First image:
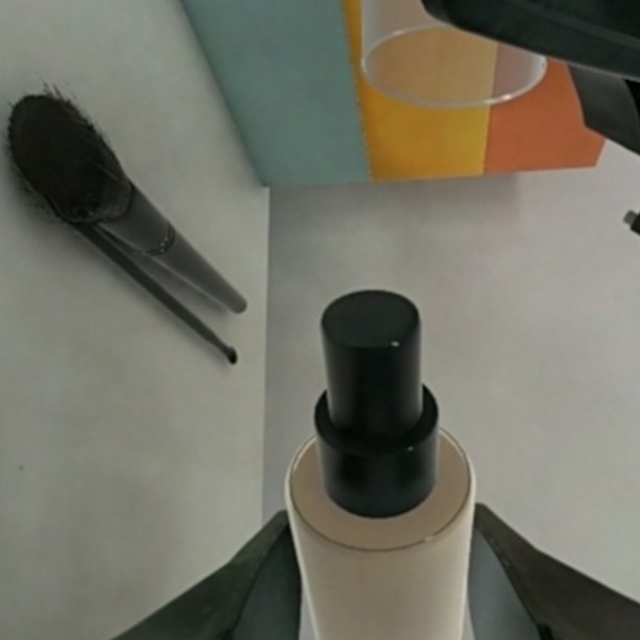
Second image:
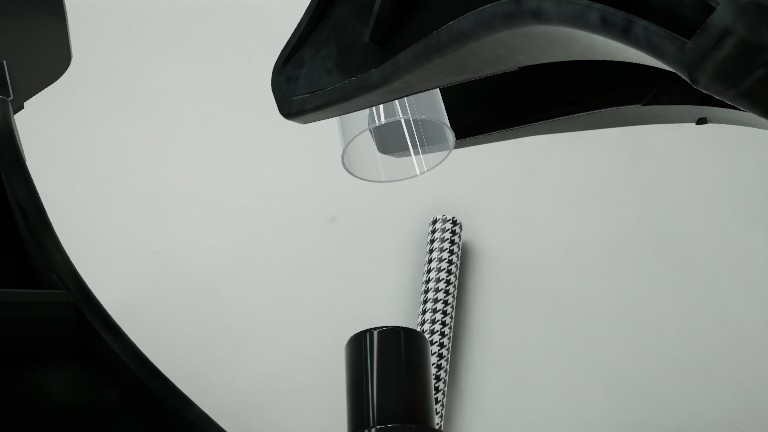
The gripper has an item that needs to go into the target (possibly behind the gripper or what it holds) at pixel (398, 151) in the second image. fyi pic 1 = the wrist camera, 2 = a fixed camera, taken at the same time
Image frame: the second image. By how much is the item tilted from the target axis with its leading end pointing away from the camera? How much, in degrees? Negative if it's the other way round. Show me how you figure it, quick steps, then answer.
Leading end at (386, 341)
10 mm back along its center line: (389, 390)
If it were straight, that would be at (397, 390)
The difference has a component of 0.6 px nearer to the camera
At about 2.02 px/mm, that's 0.6 / 2.02 = 0.3 mm
Its back end leans asin(0.3 / 10) = 2° that way, so its leading end points further from the camera
So: 2
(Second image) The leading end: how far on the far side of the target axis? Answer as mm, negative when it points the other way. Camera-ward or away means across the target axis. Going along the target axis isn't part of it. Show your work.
The second image: leading end at (386, 341), target at (398, 151)
The first image: leading end at (370, 314), target at (452, 63)
Let g be the gap along the axis, d the offset away from the second image's camera, and s the offset to the right in the second image
s ≈ -10.2 mm
In the second image it looks 34.2 mm out along the axis: 0.85 g + 0.53 d + 0.01 s = 34.2
In the first image it looks -10.7 mm across the axis (right is positive): -1.0 d + 0.07 s = -10.7
Solving: g = 34.1 mm, d = 10.0 mm
So: 10.0
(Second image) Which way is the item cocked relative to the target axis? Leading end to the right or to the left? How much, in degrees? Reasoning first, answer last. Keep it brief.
Leading end at (386, 341)
10 mm back along its center line: (389, 390)
If it were straight, that would be at (397, 390)
The difference has a component of 7.6 px to the left
At about 5.44 px/mm, that's 7.6 / 5.44 = 1.4 mm
Its back end leans asin(1.4 / 10) = 8° that way, so its leading end points to the right
So: 8° right
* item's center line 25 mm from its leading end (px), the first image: (376, 426)
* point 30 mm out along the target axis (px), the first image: (442, 256)
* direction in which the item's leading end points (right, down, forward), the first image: [-0.03, -0.74, -0.67]
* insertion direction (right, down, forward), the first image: [-0.03, -0.64, -0.77]
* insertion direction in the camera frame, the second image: [-0.19, -0.85, 0.49]
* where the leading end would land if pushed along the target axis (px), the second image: (354, 188)
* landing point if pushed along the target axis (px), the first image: (356, 99)
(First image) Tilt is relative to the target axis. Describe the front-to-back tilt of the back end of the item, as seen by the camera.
Leaning toward the camera
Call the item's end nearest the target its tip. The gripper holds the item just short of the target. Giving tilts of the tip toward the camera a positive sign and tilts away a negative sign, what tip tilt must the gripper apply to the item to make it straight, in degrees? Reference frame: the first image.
+8°
